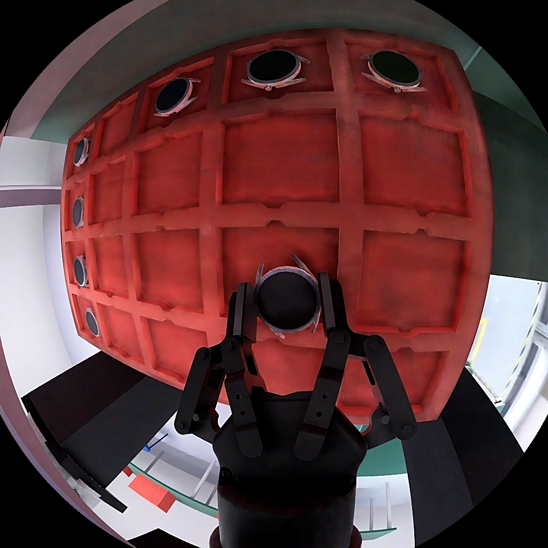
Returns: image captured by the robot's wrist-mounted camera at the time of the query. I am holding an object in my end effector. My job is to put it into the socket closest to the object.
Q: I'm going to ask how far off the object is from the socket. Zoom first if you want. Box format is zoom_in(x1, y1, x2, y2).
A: zoom_in(140, 140, 450, 450)
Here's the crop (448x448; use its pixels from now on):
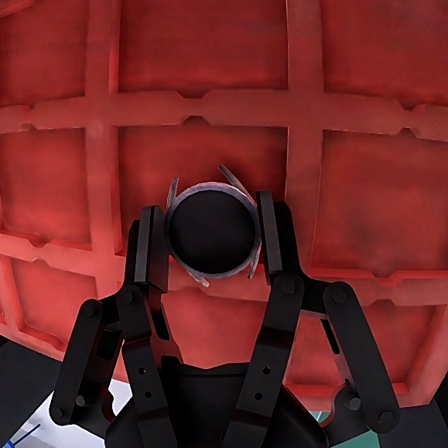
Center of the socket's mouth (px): (191, 198)
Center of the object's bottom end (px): (214, 227)
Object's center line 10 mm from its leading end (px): (211, 233)
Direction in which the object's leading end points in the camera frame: [0.20, -0.14, 0.97]
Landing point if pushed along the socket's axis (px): (214, 226)
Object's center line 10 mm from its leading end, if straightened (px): (210, 234)
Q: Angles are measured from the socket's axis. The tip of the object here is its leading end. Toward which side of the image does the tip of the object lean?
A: Left
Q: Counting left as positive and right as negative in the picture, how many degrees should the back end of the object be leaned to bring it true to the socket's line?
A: 3.1°
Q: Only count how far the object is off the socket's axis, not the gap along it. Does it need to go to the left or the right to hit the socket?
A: left
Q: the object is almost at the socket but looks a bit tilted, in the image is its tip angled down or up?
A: its tip is angled down.
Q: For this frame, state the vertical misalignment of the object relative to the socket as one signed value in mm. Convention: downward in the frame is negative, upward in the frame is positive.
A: -13.7 mm
